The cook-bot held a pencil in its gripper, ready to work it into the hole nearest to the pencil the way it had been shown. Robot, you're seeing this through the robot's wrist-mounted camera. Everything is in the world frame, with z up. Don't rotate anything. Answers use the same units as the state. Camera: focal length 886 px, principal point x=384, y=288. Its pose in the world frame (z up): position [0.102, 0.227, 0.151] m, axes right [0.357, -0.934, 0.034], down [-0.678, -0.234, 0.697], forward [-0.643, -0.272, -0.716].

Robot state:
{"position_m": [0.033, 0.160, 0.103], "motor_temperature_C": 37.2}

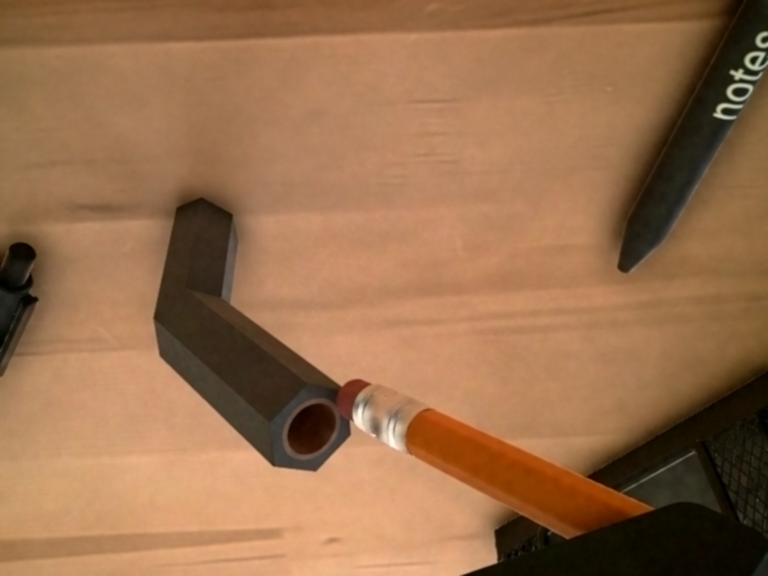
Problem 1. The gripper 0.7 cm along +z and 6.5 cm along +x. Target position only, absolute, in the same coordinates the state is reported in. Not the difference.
[0.098, 0.160, 0.110]
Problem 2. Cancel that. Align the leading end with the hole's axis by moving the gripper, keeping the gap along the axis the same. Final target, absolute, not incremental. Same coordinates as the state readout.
[0.028, 0.164, 0.108]
